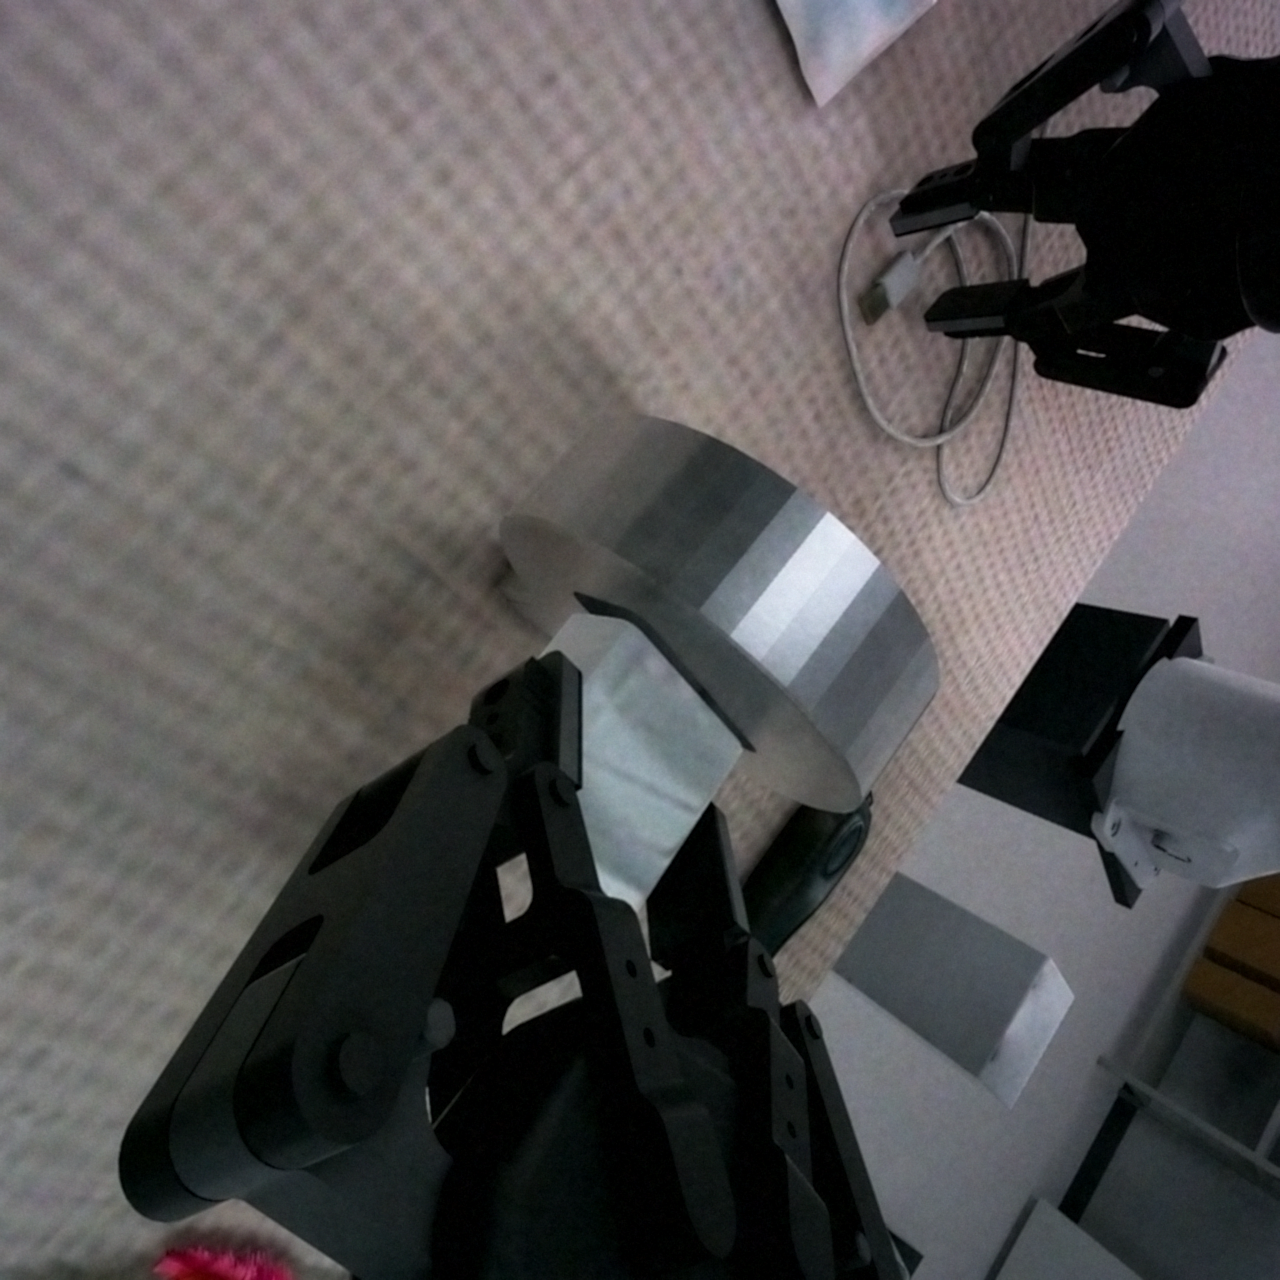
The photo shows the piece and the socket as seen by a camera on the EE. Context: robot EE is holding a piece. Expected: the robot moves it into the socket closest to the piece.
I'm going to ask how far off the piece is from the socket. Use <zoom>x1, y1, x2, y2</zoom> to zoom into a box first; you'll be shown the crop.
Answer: <zoom>560, 480, 870, 790</zoom>
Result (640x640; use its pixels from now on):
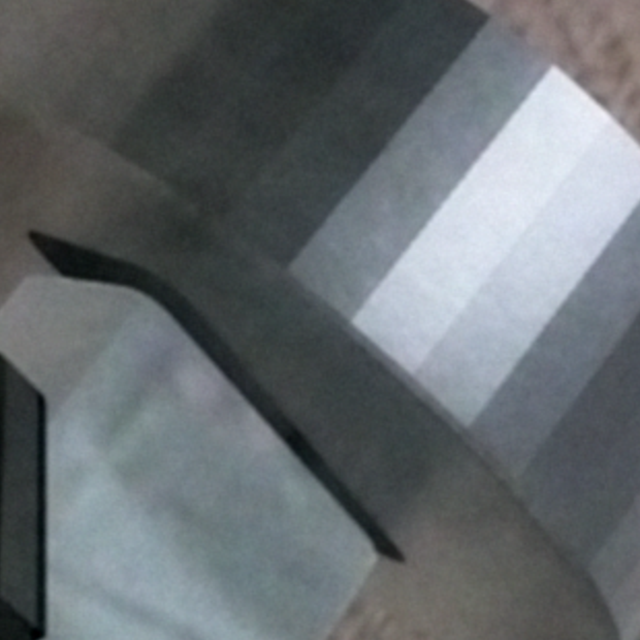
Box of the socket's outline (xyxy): [11, 222, 421, 574]

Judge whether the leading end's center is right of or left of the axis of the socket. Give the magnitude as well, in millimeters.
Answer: Right, 0.1 mm

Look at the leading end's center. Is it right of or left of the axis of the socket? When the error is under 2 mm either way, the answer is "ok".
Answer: ok

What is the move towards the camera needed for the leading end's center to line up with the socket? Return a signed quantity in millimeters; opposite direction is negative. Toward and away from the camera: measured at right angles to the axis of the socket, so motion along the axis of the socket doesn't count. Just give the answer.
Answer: -1.3

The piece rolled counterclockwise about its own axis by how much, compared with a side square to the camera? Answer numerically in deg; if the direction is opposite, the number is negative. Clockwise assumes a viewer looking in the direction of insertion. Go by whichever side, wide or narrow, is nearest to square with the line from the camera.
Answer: -35

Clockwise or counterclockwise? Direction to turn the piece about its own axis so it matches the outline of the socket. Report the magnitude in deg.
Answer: Clockwise, 4°

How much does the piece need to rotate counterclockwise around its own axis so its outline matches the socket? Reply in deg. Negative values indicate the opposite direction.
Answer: -4
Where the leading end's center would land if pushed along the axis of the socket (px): (221, 399)

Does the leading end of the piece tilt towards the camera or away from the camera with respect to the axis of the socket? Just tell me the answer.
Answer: Away

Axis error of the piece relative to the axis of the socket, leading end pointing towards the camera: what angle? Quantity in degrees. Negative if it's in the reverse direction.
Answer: -5
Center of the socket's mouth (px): (219, 401)
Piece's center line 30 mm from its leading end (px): (63, 617)

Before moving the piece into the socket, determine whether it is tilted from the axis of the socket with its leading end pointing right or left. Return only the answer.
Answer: Left
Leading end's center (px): (208, 415)
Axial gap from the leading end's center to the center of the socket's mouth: 2.5 mm
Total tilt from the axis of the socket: 6°
